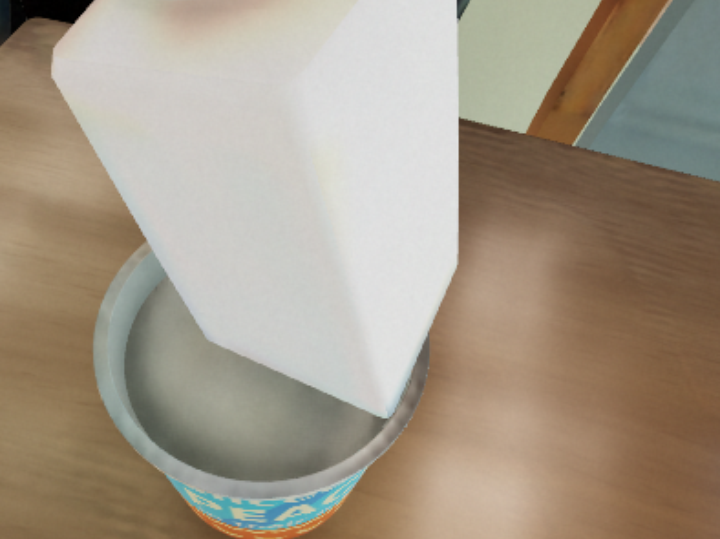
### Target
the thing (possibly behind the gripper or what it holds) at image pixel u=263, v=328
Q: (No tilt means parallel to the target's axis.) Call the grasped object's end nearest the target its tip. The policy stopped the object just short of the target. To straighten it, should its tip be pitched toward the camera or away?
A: Its tip should be pitched toward the camera.
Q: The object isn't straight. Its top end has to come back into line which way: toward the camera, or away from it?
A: away
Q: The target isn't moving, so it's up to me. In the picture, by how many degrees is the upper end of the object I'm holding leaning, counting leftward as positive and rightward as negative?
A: 14.0°
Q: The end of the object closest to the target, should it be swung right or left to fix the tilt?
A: It should be swung left.
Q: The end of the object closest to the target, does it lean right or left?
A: It leans right.
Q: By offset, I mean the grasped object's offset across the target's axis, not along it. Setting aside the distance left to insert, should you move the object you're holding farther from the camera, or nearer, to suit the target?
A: Nearer
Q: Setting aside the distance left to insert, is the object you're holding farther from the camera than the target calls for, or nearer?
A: Farther
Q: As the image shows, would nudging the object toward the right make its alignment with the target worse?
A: Yes
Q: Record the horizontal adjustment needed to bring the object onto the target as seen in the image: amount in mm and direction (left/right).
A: 12.6 mm left
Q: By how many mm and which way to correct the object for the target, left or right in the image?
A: 12.6 mm left
